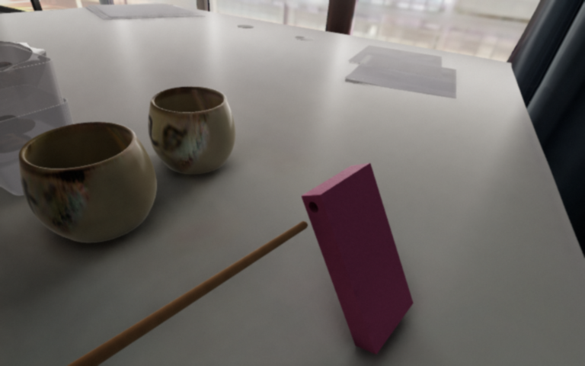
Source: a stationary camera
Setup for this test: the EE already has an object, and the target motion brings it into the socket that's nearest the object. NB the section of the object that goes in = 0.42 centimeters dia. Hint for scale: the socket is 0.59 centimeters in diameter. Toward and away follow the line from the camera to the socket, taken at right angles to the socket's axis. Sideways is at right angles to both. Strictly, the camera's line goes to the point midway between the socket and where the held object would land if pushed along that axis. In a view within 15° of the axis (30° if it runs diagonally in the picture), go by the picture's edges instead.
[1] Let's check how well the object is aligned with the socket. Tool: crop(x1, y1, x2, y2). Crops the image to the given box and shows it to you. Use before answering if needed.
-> crop(250, 180, 350, 280)
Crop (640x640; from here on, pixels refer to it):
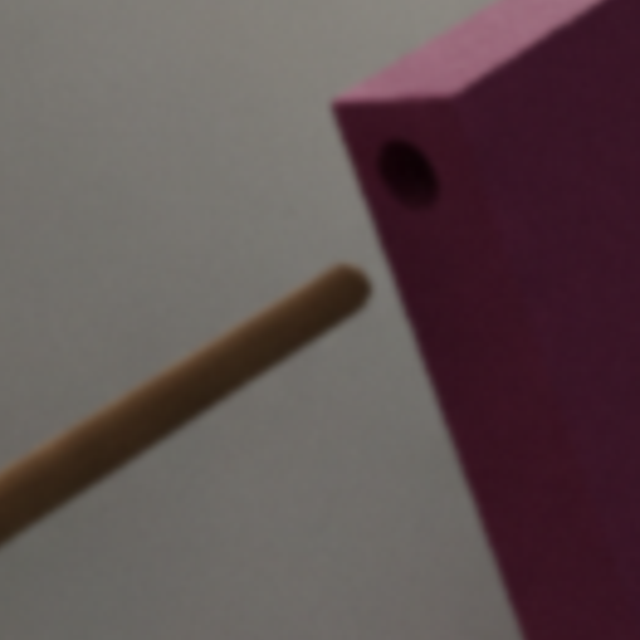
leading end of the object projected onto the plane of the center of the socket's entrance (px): (423,235)

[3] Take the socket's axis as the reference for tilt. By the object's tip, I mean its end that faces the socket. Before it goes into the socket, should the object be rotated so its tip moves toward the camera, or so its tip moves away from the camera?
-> It should be rotated so its tip moves away from the camera.
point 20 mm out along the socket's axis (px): (218,301)
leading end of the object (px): (364,276)
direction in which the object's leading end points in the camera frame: [0.80, -0.44, 0.41]
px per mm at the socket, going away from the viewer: 8.4
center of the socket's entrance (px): (408,175)

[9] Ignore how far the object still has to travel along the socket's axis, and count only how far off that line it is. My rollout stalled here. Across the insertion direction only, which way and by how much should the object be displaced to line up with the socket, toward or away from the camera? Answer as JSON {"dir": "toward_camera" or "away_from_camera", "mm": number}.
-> {"dir": "toward_camera", "mm": 2.5}

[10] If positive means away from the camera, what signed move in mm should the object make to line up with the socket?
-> -2.5 mm
